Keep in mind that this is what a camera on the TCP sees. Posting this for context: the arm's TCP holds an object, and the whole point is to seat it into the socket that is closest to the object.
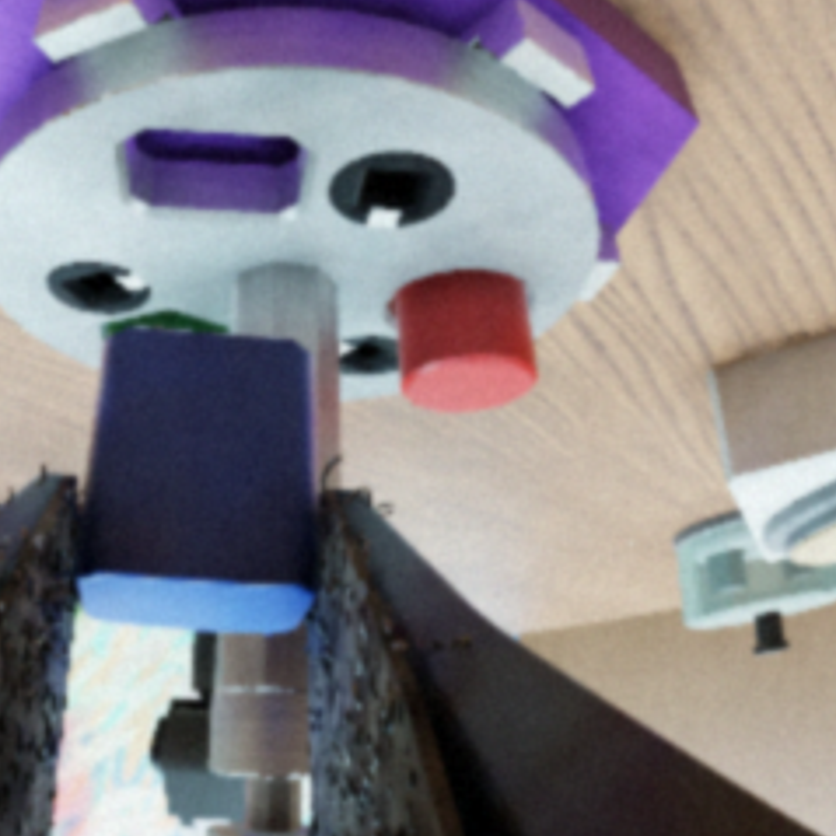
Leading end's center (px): [206, 370]
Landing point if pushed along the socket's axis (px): [218, 165]
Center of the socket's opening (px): [214, 179]
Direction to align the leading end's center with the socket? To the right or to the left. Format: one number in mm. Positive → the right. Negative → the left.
0
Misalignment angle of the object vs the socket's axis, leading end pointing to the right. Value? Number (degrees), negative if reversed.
0
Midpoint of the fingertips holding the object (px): [198, 525]
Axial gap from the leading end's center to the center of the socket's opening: 33 mm
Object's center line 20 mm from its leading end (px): [198, 512]
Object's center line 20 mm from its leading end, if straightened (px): [198, 521]
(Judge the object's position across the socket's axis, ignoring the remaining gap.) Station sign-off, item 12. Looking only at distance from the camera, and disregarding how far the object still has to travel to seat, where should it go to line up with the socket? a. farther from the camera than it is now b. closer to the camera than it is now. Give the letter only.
a
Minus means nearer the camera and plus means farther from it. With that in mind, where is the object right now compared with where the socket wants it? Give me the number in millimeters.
-4 mm
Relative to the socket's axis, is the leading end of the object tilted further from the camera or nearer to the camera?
Further
